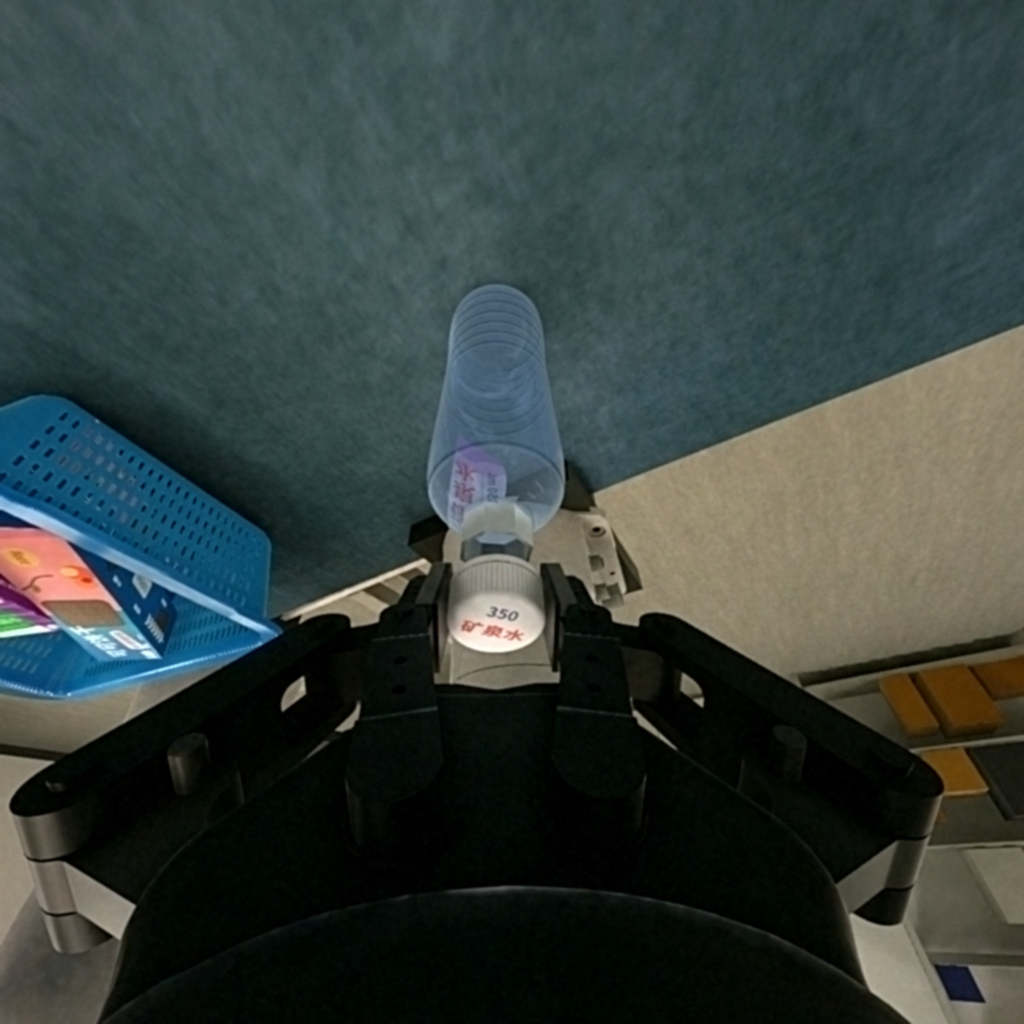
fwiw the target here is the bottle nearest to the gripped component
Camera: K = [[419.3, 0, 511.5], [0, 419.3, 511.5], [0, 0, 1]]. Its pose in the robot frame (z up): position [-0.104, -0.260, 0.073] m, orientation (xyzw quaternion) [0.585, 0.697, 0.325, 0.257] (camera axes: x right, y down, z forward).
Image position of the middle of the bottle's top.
[496, 553]

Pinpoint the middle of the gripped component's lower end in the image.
[496, 586]

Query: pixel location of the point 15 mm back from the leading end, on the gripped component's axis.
[496, 621]

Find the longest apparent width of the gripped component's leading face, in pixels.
92 px

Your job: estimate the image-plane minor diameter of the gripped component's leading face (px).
61 px

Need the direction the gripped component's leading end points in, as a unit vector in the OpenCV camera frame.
[-0.03, -0.62, 0.78]

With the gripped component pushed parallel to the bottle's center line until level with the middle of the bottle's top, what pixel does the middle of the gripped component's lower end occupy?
[496, 563]

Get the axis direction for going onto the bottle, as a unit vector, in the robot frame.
[0.00, 0.00, -1.00]

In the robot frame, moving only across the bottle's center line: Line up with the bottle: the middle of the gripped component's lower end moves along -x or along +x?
-x

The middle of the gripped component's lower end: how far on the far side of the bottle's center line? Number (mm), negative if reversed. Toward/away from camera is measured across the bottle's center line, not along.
6.6

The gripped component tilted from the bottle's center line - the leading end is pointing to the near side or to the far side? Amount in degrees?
Far side, 10°

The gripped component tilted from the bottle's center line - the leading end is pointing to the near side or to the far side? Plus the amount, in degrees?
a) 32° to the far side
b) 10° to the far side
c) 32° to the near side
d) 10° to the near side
b

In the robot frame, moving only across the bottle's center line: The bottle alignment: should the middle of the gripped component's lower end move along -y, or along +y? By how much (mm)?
-y, 1.1 mm

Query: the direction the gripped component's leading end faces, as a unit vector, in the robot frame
[0.18, 0.02, -0.98]

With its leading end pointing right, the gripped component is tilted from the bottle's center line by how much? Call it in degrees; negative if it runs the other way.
0
